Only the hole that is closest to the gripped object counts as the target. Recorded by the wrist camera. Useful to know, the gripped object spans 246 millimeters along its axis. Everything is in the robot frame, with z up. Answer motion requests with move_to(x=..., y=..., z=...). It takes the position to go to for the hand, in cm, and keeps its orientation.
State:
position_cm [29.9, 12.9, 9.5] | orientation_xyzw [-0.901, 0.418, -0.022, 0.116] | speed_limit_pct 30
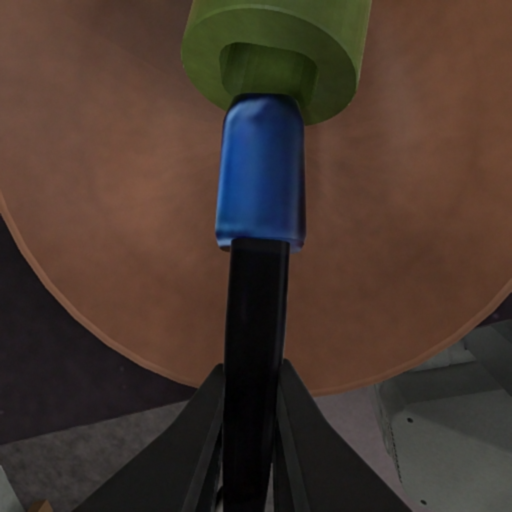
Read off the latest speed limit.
30%
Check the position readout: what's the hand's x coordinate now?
29.9
